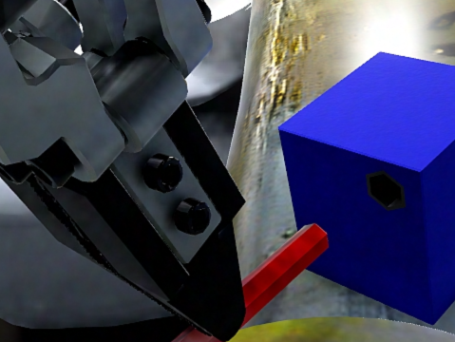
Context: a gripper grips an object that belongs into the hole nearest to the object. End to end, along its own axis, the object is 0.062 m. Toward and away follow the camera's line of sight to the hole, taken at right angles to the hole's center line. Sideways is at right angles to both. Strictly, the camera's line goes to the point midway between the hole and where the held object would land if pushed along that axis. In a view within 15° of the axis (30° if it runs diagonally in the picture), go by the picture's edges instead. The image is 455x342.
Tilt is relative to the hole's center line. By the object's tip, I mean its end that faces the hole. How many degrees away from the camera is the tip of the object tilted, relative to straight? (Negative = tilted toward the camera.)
2°
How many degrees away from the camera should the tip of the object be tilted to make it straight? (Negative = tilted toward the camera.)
-2°
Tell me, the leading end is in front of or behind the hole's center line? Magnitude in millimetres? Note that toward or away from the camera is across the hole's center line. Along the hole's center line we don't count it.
Behind, 8.8 mm
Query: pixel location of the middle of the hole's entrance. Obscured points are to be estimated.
[385, 190]
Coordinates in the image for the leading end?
[318, 234]
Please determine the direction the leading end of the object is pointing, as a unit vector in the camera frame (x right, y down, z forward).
[0.66, -0.48, 0.58]
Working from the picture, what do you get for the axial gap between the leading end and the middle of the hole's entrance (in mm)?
15.0 mm
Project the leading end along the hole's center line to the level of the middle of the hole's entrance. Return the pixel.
[358, 198]
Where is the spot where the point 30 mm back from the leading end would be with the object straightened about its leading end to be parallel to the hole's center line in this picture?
[224, 319]
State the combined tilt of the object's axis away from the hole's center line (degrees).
2°
